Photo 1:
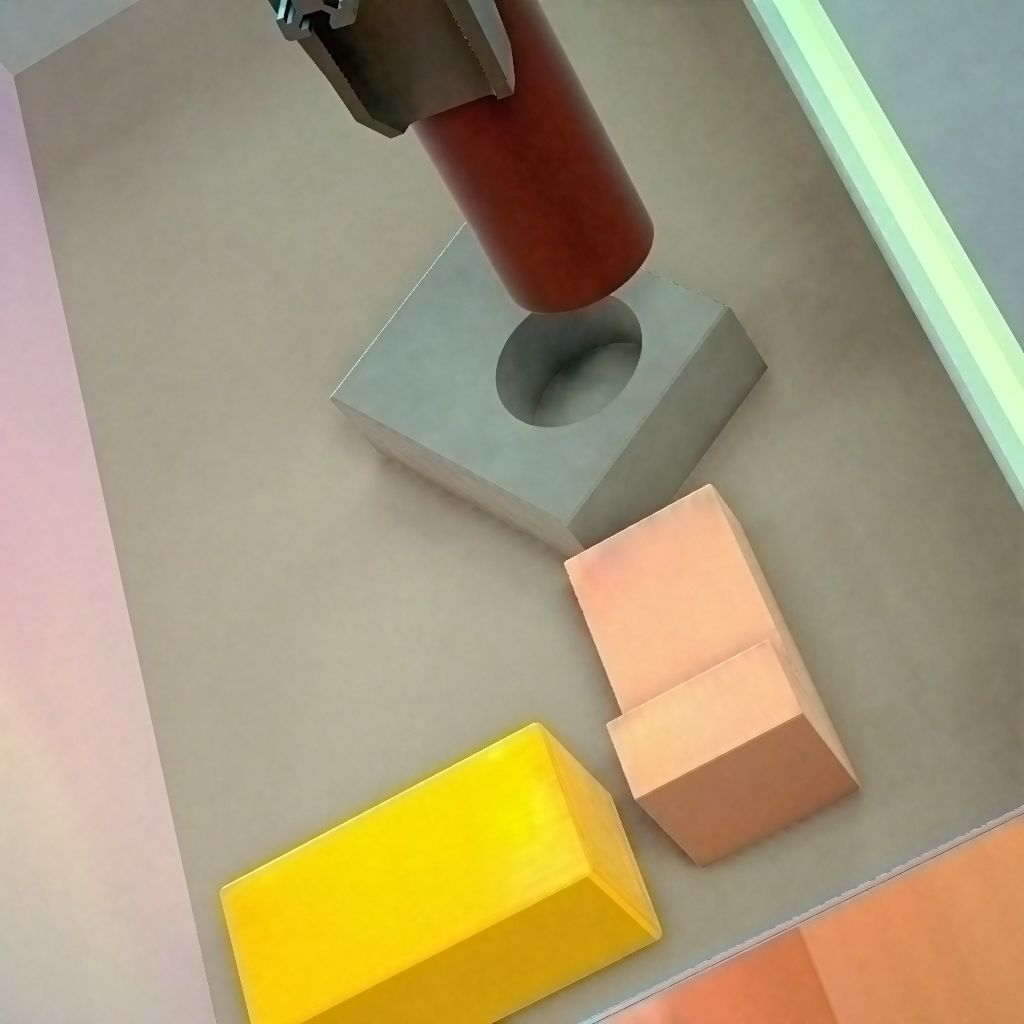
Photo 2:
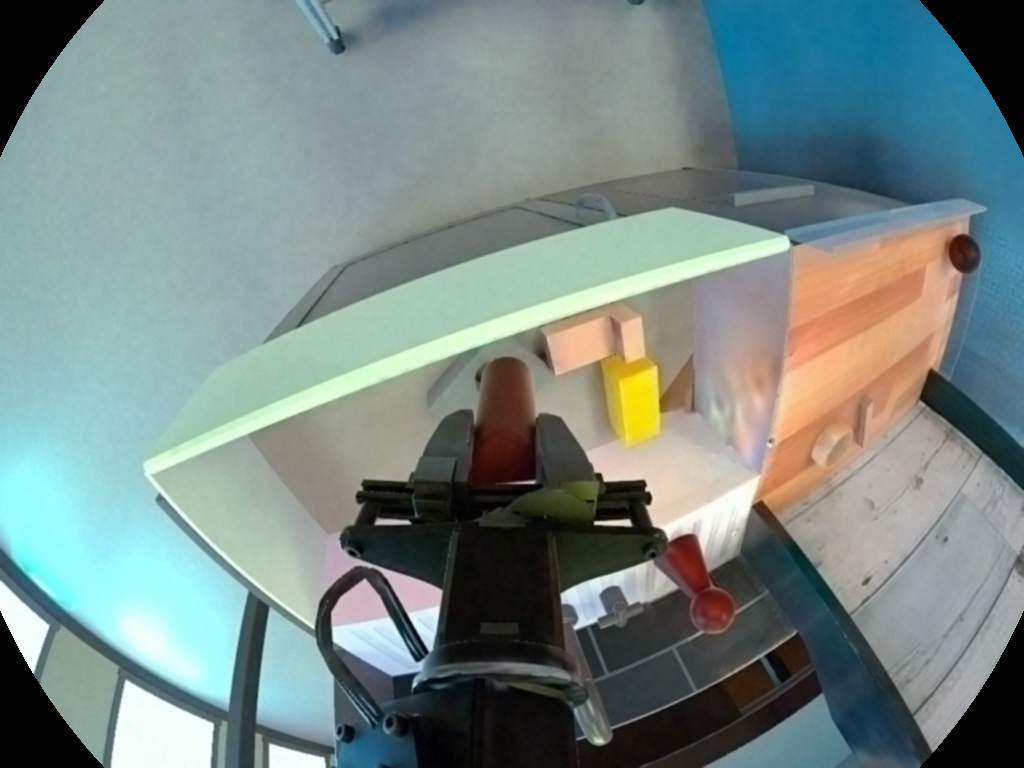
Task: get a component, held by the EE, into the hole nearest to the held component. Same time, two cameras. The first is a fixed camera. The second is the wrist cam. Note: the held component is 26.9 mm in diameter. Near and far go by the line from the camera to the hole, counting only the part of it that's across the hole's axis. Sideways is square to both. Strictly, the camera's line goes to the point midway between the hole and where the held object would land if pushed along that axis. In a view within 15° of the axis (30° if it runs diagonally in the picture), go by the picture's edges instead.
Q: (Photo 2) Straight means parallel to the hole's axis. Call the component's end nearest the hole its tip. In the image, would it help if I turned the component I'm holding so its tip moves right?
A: No

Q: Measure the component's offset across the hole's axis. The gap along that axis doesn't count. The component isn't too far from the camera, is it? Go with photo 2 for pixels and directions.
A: No, it isn't.

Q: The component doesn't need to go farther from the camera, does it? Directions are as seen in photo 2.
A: Yes, it does.

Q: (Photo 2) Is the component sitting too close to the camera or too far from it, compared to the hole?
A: Too close
